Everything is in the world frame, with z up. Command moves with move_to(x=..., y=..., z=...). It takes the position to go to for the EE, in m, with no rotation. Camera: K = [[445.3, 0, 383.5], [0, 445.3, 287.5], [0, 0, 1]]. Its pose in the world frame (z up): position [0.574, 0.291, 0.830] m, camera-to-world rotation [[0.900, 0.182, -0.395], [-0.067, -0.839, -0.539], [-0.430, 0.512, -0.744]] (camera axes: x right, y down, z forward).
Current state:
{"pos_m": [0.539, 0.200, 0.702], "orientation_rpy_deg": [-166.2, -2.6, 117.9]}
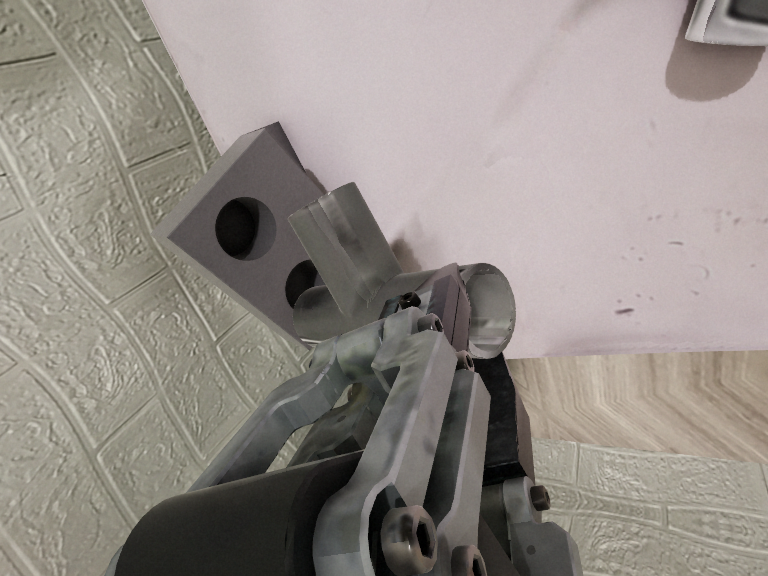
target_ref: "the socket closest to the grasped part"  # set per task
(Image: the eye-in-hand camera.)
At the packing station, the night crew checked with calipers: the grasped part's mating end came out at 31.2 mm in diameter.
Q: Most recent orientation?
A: [-166.2, -2.6, 117.9]

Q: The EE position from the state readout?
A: [0.539, 0.200, 0.702]

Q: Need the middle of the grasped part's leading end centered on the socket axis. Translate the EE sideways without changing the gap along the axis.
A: move_to(x=0.544, y=0.204, z=0.687)

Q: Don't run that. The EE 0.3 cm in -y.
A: move_to(x=0.539, y=0.197, z=0.702)
